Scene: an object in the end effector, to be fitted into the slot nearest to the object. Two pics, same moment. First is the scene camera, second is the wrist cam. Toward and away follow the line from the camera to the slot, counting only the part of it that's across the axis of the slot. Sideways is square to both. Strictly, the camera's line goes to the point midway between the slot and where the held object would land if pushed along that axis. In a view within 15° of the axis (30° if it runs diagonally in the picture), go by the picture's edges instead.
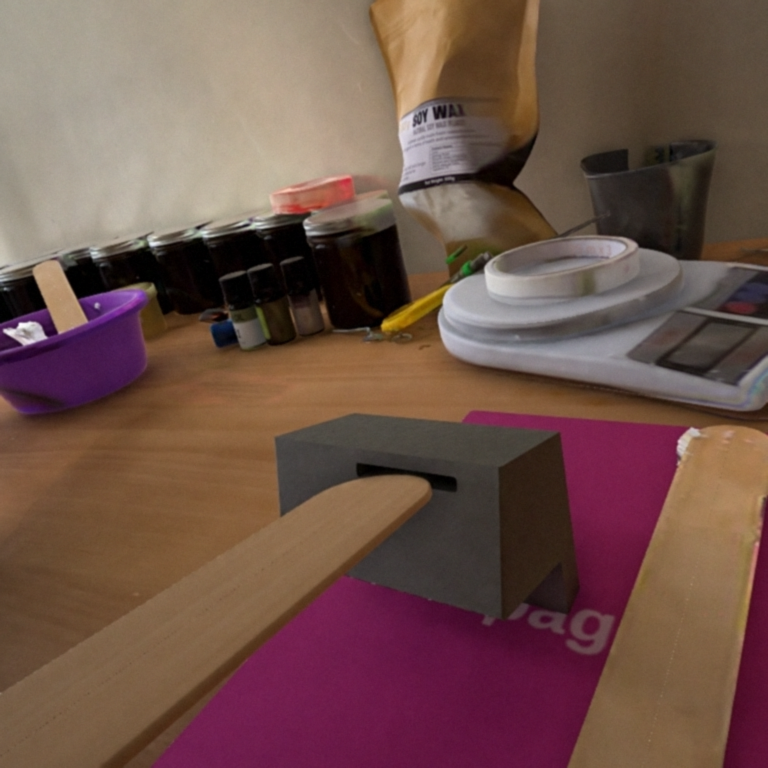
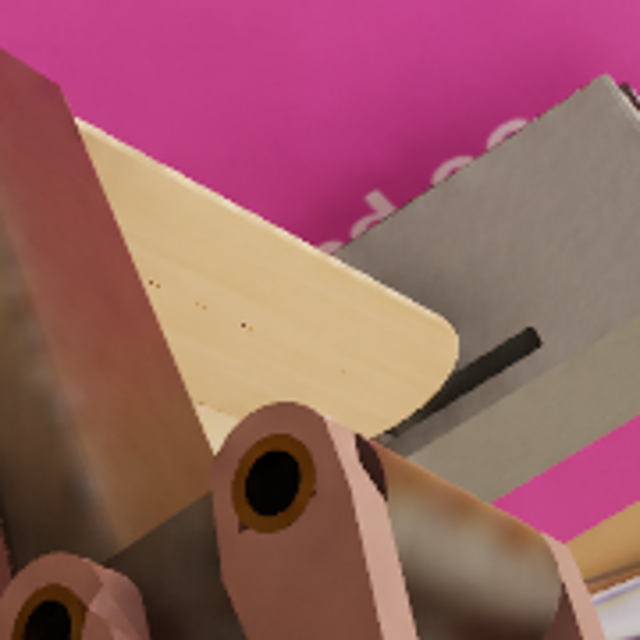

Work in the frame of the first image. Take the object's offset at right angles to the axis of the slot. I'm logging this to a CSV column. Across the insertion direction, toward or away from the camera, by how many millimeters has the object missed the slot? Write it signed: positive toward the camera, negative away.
5
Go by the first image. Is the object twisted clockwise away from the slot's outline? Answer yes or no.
No
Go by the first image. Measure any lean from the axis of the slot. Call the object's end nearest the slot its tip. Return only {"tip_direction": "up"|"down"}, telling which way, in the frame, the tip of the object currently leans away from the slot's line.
{"tip_direction": "up"}
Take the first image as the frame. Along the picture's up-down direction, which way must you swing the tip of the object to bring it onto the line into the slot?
Downward
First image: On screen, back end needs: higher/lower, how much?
Higher, 5.7°
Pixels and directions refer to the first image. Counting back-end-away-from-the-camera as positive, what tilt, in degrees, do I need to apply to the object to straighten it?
2.4 degrees
